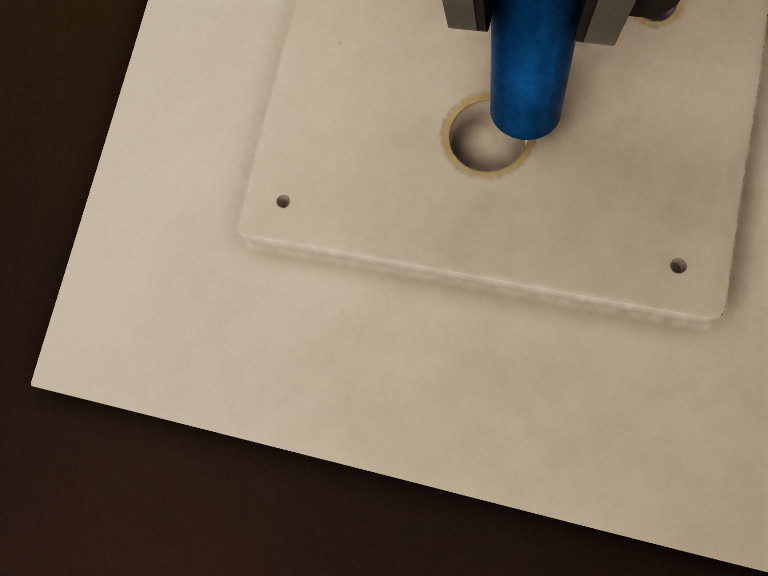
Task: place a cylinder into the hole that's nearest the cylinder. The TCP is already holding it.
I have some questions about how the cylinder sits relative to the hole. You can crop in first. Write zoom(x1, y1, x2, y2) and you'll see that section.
zoom(420, 0, 660, 240)
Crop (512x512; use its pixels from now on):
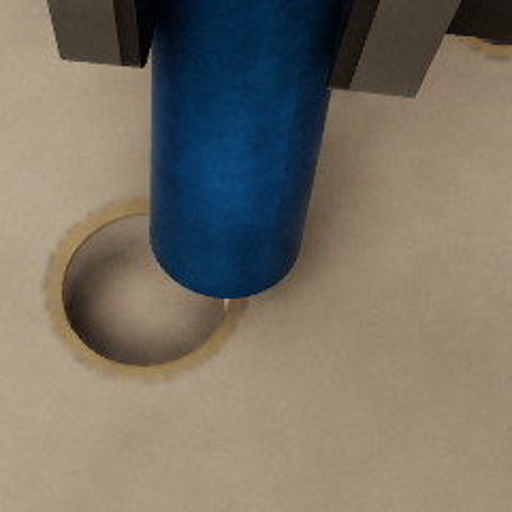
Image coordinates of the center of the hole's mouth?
(145, 287)
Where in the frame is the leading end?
(224, 238)
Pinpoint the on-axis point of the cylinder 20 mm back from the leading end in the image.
(238, 112)
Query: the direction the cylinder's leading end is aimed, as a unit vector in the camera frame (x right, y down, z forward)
[0.15, 0.31, 0.94]
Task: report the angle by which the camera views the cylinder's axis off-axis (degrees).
34
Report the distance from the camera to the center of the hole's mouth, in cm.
15.1 cm
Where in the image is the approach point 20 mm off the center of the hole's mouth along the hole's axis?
(145, 196)
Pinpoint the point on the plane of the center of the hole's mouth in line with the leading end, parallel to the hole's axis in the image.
(222, 250)
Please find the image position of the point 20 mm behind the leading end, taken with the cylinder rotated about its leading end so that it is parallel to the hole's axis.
(237, 137)
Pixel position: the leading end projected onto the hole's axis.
(145, 276)
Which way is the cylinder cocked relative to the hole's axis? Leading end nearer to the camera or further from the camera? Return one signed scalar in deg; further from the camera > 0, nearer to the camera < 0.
-7
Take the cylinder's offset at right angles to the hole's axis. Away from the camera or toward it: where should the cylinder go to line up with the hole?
Toward it
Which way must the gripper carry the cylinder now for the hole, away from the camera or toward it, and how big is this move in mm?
Toward the camera, 4.5 mm.
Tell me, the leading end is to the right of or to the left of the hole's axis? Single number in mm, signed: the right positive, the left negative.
8.0
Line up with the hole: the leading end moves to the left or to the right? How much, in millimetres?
8.0 mm left
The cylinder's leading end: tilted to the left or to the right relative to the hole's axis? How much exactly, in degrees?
0°
